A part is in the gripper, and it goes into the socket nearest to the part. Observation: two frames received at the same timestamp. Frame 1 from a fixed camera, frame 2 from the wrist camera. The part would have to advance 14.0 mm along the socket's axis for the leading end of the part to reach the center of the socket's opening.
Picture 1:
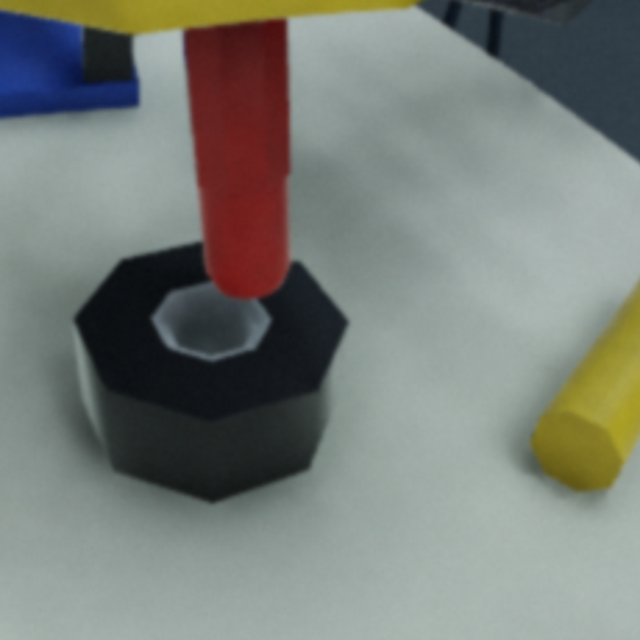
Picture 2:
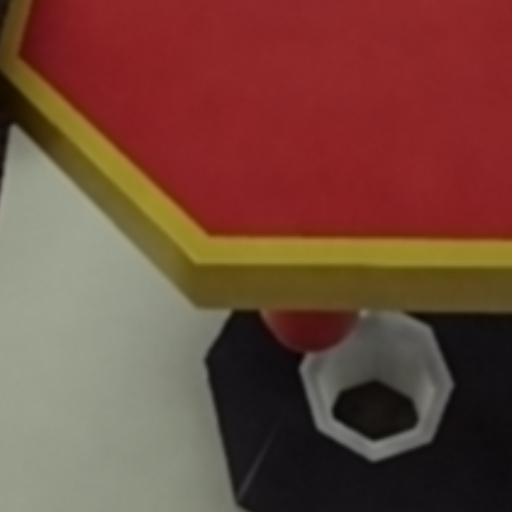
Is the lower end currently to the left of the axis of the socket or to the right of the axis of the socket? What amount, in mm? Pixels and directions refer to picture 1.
6 mm right
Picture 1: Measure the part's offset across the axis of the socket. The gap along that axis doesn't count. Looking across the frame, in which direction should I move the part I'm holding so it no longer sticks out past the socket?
To the left.
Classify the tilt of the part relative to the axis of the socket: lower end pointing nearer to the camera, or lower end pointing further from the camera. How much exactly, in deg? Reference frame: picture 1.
0 deg
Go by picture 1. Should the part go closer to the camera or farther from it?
Farther
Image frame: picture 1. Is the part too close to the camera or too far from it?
Too close
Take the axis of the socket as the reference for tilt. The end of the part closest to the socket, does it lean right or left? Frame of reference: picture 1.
It leans right.
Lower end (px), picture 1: (249, 278)
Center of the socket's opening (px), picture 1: (211, 319)
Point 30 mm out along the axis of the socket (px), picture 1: (216, 164)
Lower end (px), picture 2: (309, 312)
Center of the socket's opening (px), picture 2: (375, 375)
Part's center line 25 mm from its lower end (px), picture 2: (321, 189)
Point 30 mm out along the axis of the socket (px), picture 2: (378, 257)
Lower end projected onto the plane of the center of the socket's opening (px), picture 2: (312, 363)
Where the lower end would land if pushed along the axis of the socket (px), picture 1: (245, 345)
